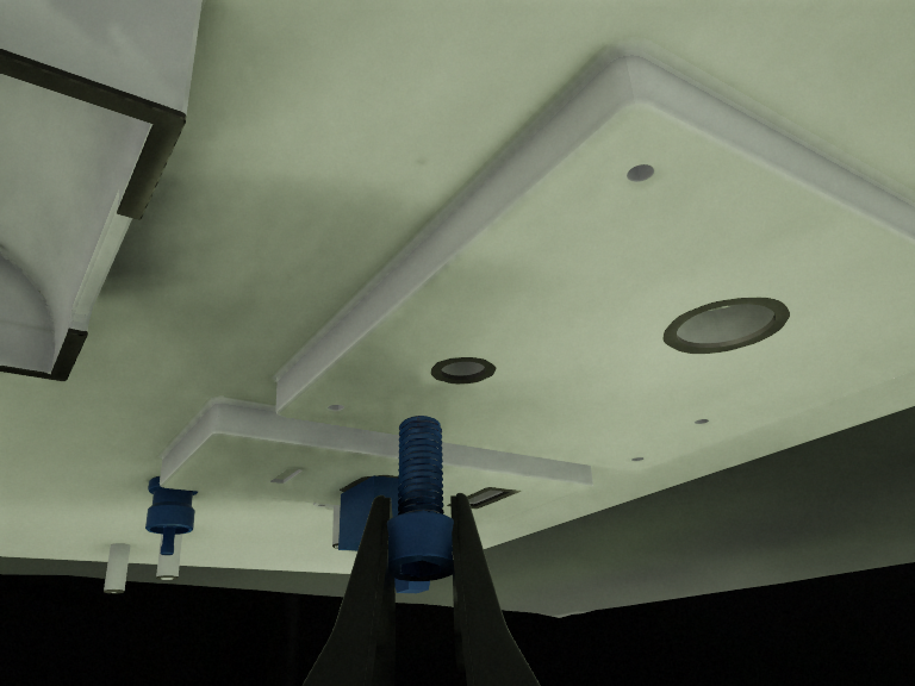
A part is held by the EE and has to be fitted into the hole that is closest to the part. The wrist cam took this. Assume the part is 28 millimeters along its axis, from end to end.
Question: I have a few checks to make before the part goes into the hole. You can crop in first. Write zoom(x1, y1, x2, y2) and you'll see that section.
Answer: zoom(320, 310, 600, 590)
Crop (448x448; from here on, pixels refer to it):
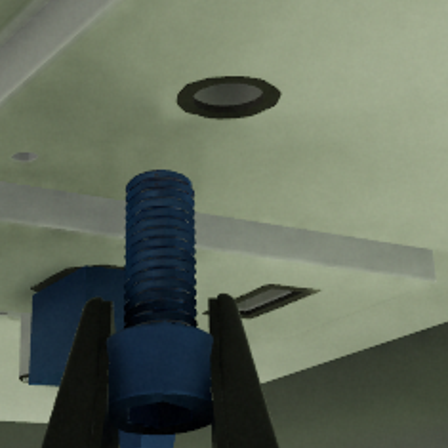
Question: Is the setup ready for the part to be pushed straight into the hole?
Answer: Not yet. Tilt the part's tail end 10.4 deg to the far side, pivoting on its leading end. Move the part 9 mm right and 3 mm to the near side. Then push it straight in.
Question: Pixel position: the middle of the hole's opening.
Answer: (228, 98)
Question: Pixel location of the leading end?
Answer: (160, 187)
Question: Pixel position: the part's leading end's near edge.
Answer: (158, 169)
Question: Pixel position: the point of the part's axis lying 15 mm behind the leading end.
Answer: (160, 302)
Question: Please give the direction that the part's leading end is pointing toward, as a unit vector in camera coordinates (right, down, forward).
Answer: [-0.03, -0.80, 0.59]
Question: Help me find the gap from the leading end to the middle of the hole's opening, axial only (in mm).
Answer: 10 mm
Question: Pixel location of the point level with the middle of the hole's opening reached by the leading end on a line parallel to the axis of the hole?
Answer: (157, 112)
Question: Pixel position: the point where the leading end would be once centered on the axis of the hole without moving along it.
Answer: (232, 174)
